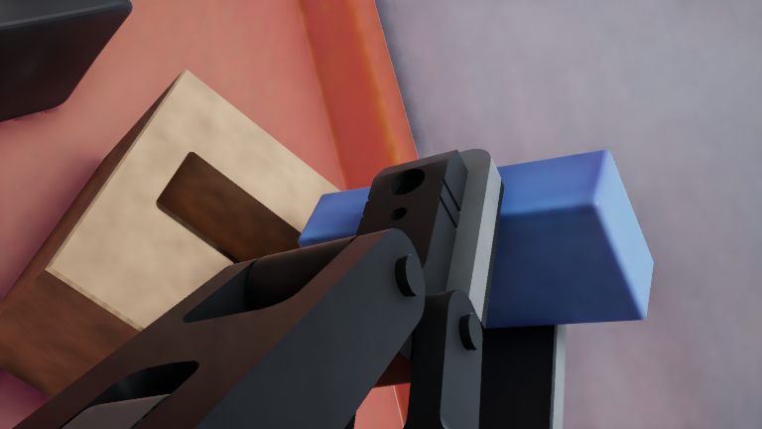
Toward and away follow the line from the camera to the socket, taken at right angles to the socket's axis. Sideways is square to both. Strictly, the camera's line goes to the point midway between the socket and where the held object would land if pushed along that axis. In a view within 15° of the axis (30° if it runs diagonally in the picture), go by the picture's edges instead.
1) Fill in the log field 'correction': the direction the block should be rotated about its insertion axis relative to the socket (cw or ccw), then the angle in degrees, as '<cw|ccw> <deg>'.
ccw 2
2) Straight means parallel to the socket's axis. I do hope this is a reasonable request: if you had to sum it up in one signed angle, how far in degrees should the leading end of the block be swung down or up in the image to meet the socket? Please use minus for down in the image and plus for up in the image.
-21°
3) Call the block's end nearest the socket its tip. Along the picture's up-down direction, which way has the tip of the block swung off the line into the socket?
Upward
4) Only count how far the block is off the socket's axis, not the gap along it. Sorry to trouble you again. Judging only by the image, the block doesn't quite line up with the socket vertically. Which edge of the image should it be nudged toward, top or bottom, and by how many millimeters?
Top, 20.2 mm
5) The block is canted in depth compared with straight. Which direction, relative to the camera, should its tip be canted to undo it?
Away from the camera
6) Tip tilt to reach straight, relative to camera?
7° away from the camera.
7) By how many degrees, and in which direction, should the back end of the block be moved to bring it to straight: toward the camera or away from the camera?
7°, toward the camera
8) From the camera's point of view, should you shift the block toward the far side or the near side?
The near side
